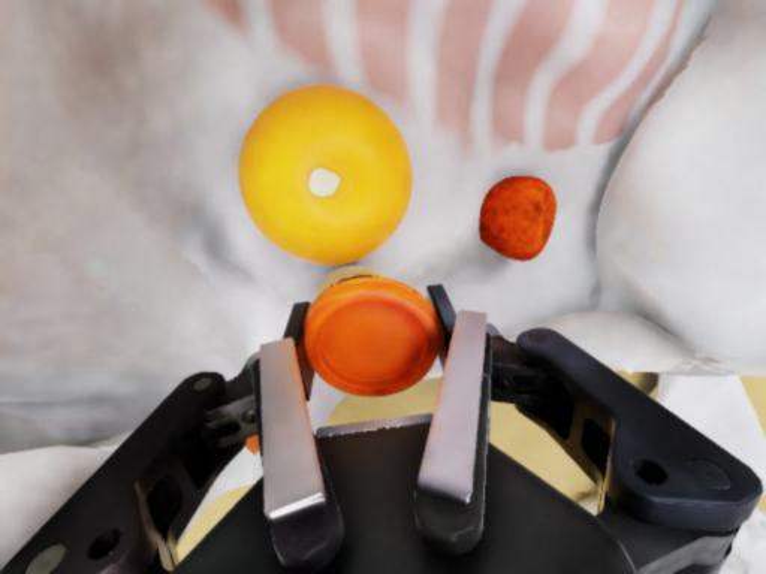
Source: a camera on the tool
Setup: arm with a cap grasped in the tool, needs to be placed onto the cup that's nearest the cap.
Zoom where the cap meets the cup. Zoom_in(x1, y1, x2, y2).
zoom_in(270, 170, 520, 420)
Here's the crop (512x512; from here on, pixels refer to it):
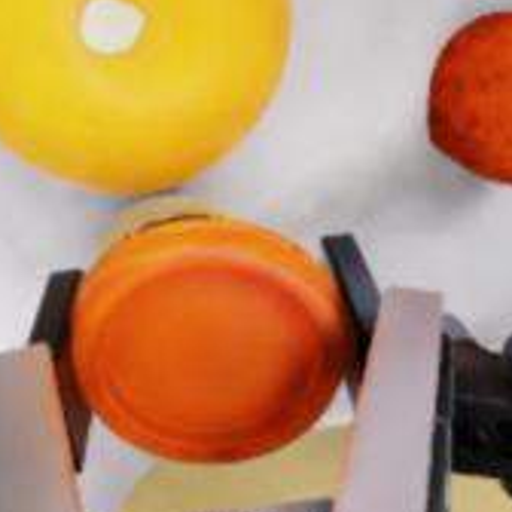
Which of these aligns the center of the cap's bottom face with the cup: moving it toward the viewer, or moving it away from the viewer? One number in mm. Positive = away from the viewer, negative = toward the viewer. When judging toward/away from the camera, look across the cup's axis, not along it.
4.5
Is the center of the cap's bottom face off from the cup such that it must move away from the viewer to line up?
Yes
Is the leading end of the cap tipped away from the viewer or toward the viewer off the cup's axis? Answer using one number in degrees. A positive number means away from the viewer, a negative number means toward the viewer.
-2
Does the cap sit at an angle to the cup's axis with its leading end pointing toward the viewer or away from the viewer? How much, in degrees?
Toward, 2 degrees
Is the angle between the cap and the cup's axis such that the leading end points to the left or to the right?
Right
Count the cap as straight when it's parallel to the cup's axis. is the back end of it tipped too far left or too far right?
left
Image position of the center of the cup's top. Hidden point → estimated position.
[191, 305]
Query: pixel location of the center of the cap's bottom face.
[209, 338]
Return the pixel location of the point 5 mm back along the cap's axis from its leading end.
[210, 353]
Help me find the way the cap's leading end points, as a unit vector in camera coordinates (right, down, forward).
[-0.03, -0.44, 0.90]
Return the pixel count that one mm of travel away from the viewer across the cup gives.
4.0
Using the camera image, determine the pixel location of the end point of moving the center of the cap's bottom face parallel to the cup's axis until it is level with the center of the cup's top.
[192, 285]
